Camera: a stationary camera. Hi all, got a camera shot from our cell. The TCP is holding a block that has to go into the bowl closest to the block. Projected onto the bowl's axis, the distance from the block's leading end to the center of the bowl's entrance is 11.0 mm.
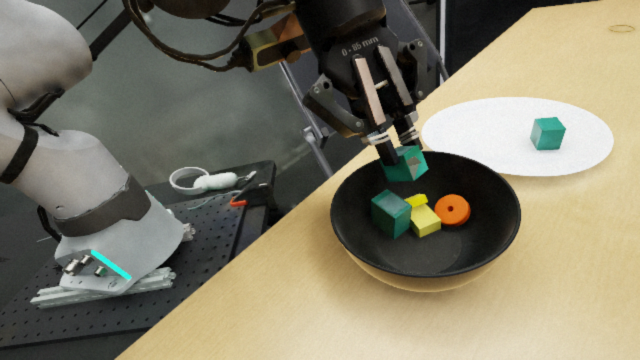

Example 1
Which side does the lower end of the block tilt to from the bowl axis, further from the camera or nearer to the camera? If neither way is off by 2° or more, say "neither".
nearer

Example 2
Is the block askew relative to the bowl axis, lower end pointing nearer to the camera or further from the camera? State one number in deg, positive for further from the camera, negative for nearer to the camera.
-18.2

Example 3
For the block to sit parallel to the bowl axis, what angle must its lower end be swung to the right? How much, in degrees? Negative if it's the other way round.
-16.1

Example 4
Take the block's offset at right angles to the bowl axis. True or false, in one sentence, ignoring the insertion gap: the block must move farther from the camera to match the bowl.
False, it must not move farther from the camera.

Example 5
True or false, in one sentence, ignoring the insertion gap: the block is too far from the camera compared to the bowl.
True, it is too far from the camera.

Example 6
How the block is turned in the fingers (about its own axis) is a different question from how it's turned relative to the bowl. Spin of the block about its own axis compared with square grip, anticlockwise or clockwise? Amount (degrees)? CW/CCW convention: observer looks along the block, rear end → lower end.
anticlockwise, 14.0°
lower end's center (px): (408, 176)
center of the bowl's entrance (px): (414, 199)
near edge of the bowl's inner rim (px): (420, 274)
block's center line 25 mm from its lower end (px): (399, 154)
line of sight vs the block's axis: 70.5°
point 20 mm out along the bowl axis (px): (413, 183)
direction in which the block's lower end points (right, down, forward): [0.43, 0.88, 0.22]
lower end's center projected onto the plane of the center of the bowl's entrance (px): (409, 184)
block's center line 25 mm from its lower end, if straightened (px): (407, 156)
